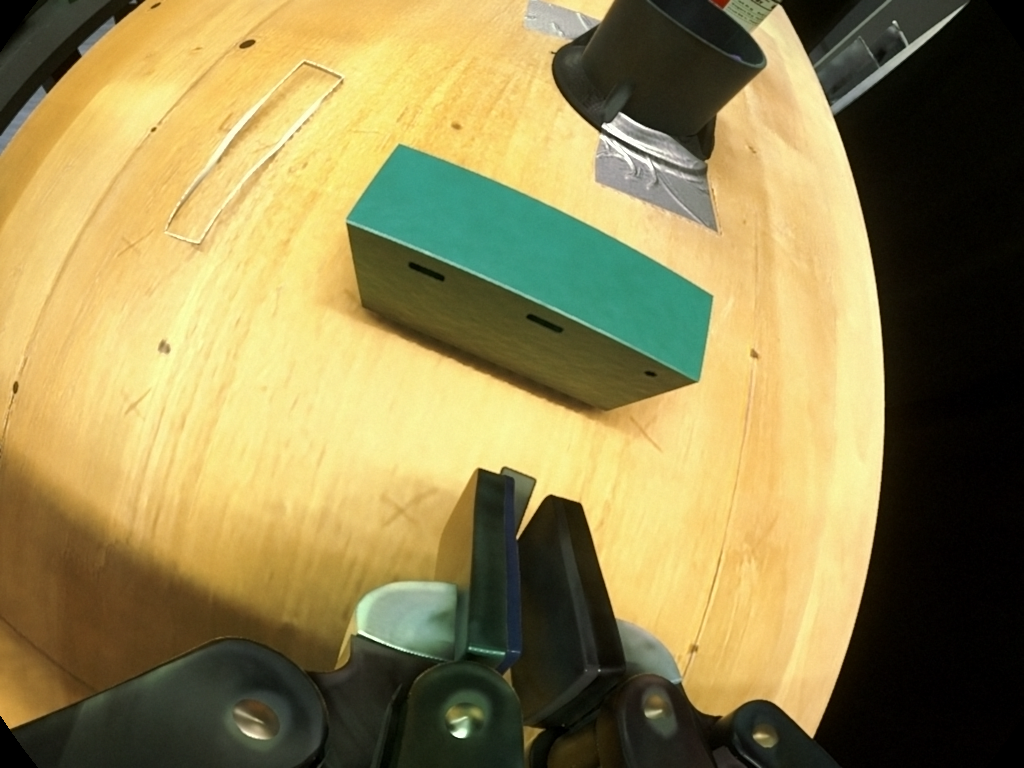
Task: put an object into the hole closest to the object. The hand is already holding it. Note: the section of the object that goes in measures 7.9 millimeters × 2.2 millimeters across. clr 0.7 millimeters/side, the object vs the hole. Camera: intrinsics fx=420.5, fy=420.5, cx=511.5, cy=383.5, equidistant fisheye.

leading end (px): x=520, y=471
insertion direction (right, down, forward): [0.33, -0.90, 0.28]
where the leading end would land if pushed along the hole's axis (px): x=569, y=327
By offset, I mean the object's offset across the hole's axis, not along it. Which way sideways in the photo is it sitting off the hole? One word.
right
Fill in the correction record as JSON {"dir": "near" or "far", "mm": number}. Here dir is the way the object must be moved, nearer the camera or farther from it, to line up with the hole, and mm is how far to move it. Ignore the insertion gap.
{"dir": "far", "mm": 2.3}
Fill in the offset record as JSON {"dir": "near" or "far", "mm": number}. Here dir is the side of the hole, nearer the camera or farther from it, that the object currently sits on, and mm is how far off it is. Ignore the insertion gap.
{"dir": "near", "mm": 2.3}
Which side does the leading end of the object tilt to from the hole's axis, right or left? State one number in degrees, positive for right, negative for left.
1
